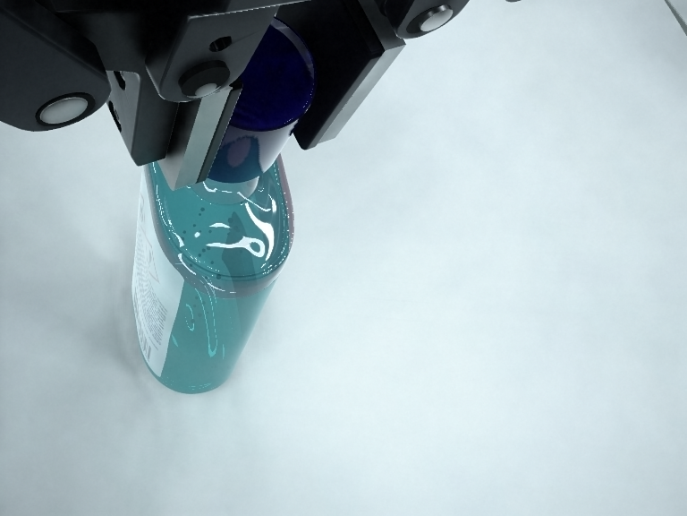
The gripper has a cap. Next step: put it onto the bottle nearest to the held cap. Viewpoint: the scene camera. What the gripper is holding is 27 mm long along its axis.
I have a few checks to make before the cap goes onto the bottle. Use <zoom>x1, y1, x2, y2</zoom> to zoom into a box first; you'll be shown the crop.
<zoom>40, 0, 330, 290</zoom>
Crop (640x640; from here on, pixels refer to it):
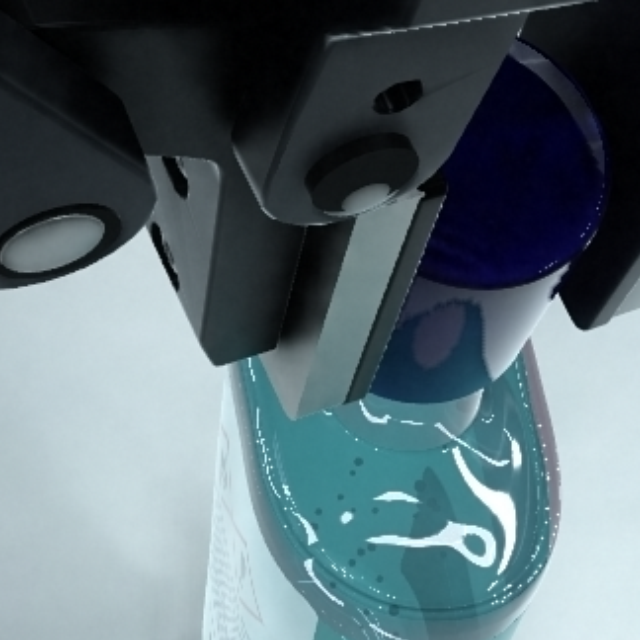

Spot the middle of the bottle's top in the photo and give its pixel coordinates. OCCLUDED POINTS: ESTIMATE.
[403, 385]

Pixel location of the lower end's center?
[413, 292]

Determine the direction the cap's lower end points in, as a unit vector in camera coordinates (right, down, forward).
[-0.31, 0.26, 0.92]

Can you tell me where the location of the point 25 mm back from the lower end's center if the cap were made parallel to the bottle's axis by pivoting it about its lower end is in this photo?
[456, 106]

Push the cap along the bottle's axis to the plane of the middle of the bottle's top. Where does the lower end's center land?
[395, 366]

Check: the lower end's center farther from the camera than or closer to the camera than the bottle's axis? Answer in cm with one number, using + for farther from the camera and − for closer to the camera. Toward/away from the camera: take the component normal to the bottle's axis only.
0.20

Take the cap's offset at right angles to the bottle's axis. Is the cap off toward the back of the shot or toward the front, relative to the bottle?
Toward the back

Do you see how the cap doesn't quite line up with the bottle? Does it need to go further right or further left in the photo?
It needs to go further right.

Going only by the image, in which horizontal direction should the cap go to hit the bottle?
Rightward

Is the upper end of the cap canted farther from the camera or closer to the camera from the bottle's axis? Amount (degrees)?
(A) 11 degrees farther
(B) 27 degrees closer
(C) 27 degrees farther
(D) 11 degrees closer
D

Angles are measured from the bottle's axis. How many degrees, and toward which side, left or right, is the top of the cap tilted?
4 degrees, right

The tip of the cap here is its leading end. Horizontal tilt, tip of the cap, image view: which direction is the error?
Left
